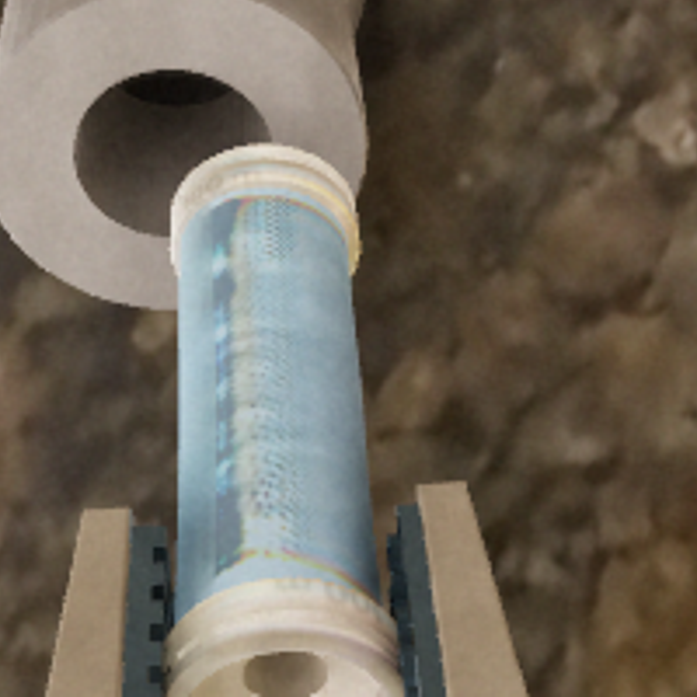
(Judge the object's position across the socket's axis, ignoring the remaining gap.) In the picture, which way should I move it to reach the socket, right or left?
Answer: left
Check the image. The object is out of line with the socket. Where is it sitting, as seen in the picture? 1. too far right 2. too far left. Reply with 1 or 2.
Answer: 1
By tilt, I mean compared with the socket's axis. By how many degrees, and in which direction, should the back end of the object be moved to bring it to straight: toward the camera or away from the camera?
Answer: 6°, toward the camera
